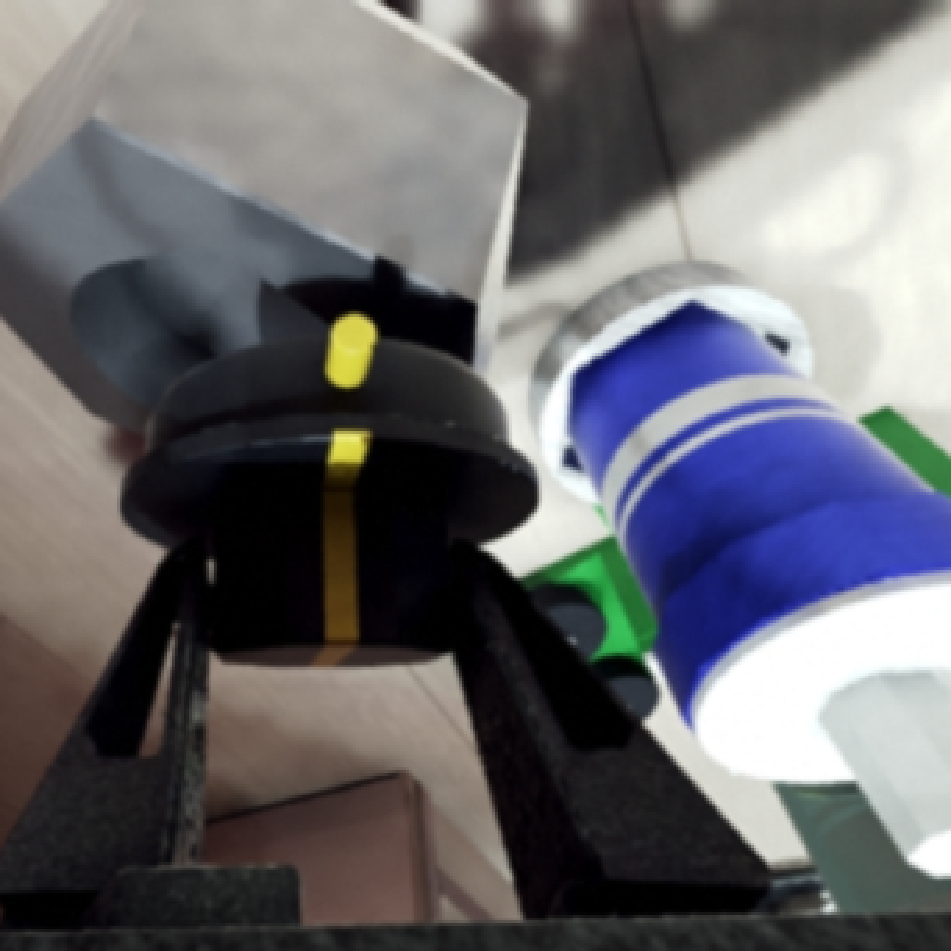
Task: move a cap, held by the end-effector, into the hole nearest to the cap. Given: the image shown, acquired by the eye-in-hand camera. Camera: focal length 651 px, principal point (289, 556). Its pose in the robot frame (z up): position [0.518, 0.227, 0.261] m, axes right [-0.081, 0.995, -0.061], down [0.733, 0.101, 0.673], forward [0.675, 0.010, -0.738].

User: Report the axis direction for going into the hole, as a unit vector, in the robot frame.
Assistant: [-0.53, 0.18, -0.83]
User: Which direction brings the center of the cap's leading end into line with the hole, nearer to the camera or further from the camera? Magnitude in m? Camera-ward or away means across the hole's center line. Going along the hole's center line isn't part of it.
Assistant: 0.0298 m further
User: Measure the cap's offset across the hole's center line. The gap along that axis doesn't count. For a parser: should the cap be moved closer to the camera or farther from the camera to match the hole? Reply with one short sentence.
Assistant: It should be moved farther from the camera.
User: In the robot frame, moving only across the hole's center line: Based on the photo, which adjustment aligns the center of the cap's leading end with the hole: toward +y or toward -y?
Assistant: -y
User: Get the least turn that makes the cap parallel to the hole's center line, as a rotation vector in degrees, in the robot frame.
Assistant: [14, -1, -9]
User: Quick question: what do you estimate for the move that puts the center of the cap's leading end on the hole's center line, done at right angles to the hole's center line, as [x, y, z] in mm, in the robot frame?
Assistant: [19.2, -27.8, -18.2]
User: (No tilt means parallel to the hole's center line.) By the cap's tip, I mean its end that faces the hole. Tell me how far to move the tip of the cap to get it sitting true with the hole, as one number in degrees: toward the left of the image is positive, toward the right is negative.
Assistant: -16°
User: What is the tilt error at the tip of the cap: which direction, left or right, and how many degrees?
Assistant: Left, 16°
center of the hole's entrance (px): (226, 378)
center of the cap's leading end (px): (324, 429)
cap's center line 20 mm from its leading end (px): (326, 524)
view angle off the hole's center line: 62°
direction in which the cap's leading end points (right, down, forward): [0.00, -0.97, 0.25]
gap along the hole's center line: 0.0192 m
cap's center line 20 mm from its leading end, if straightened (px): (297, 519)
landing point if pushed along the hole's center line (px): (348, 349)
